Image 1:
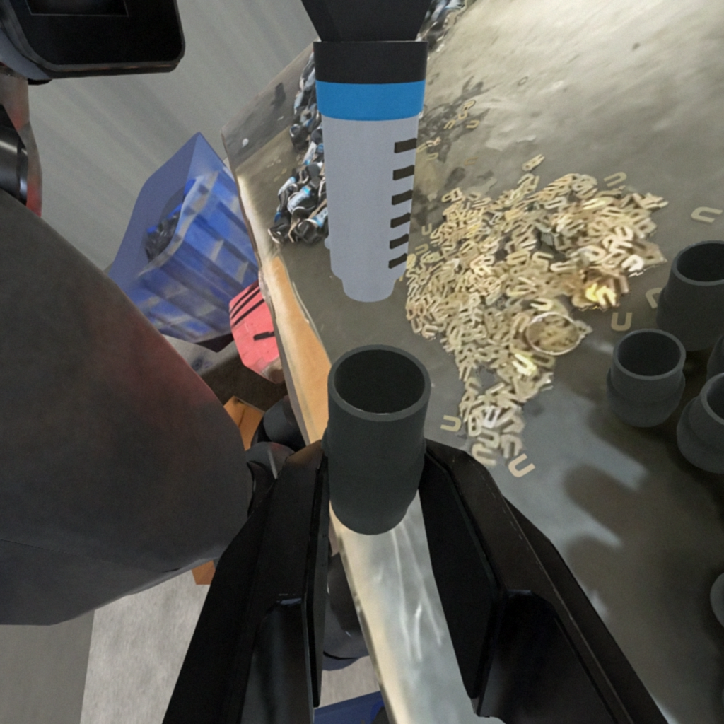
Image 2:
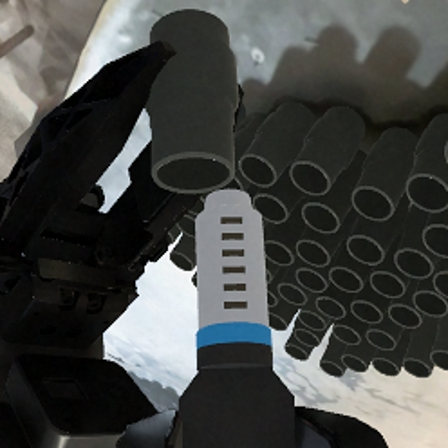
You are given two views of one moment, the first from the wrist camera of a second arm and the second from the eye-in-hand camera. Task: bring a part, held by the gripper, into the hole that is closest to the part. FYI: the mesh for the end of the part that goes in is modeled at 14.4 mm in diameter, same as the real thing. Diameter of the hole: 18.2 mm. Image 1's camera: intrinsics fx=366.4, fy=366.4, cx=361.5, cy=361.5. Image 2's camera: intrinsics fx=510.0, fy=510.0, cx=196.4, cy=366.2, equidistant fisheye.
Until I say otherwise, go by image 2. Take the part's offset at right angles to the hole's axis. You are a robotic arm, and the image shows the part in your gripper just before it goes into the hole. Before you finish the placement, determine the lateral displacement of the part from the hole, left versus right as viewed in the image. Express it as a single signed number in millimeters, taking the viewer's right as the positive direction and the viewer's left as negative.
+7.9 mm
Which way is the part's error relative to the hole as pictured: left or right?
Right
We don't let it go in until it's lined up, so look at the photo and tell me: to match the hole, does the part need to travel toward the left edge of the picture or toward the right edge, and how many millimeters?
Toward the left edge, 7.9 mm
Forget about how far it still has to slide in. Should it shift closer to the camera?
No
